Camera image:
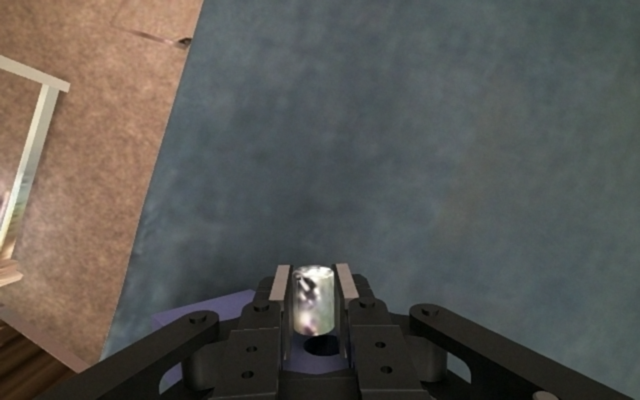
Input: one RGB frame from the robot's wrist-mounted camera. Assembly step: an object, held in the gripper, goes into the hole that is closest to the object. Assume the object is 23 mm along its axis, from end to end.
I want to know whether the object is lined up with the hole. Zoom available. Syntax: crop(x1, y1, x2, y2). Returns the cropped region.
crop(250, 230, 380, 360)
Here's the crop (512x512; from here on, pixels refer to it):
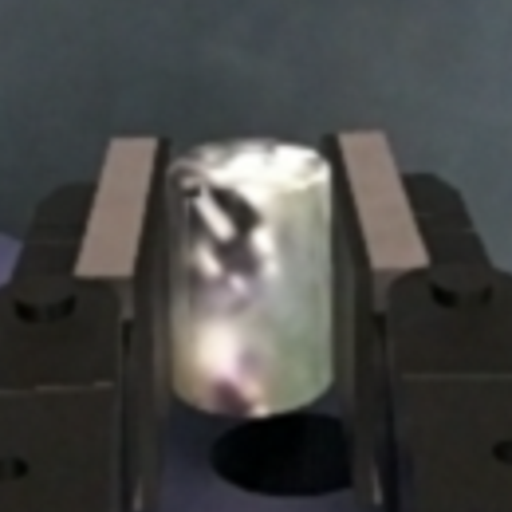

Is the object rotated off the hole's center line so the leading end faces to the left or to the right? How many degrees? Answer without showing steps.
0 degrees

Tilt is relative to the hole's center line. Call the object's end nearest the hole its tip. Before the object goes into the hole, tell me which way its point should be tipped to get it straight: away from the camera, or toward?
Toward

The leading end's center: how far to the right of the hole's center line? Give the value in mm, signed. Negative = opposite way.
-5
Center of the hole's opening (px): [297, 452]
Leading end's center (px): [252, 376]
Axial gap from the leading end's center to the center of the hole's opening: 8 mm
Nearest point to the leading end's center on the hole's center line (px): [296, 375]
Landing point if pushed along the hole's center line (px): [253, 453]
